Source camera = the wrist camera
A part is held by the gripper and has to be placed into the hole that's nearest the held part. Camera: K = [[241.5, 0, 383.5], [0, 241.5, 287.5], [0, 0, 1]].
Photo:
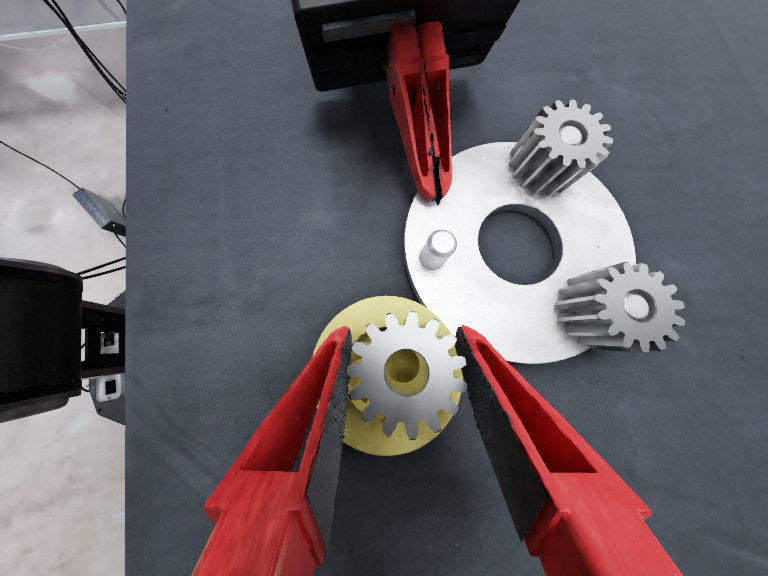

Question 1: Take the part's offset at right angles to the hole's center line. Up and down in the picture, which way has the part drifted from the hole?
Up

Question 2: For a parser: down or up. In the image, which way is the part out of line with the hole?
up

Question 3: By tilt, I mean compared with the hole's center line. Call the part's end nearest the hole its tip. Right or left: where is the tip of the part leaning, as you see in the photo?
right

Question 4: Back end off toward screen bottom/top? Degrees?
Toward screen top, 2°

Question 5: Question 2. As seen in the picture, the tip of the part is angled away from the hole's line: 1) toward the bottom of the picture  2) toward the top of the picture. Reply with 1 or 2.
1

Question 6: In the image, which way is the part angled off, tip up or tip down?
Tip down

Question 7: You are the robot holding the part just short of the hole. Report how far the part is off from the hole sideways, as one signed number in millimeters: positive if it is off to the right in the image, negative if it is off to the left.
+6.7 mm

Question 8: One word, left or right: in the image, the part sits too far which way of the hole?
right

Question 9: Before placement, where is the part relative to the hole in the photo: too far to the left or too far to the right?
It's too far to the right.
